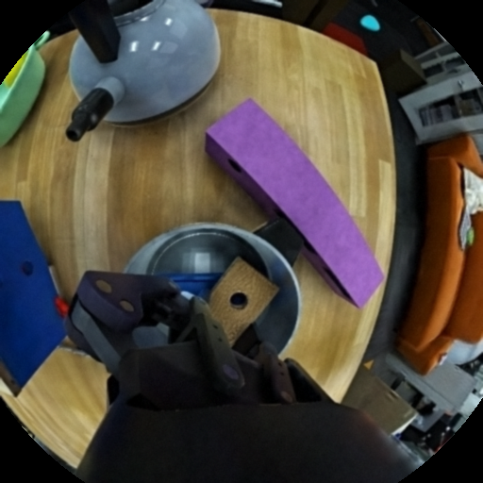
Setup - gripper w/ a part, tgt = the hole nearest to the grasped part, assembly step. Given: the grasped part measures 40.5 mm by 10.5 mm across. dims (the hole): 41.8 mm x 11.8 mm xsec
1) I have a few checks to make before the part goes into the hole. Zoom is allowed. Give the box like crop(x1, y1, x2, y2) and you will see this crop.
crop(140, 180, 340, 380)
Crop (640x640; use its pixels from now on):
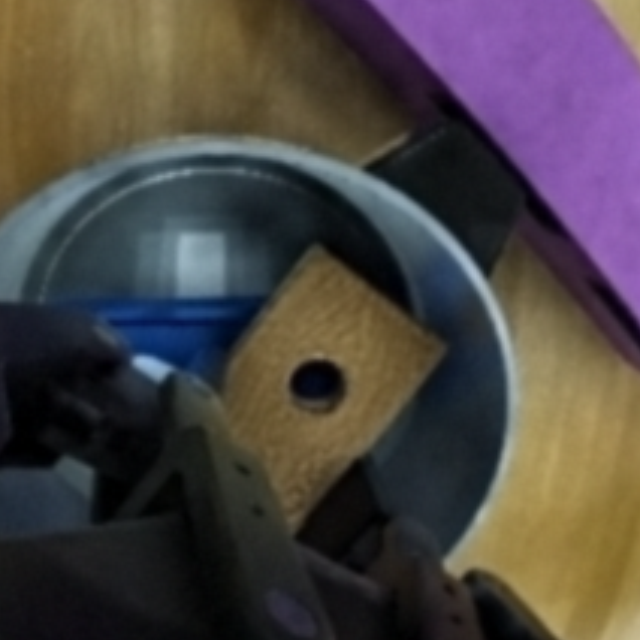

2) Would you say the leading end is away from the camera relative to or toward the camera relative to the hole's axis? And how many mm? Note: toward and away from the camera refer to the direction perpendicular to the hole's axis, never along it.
Unclear from this view: somewhere between 6 mm toward and 7 mm away. I'd look again from closer, or from another side.

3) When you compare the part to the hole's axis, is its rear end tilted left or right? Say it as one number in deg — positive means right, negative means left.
7

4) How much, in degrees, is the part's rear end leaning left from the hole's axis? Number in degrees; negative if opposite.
-7

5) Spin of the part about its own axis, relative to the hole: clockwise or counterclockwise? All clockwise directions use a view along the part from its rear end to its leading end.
Counterclockwise
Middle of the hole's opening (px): (501,167)
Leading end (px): (383,294)
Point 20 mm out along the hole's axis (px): (444,228)
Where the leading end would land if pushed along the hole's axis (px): (498,171)
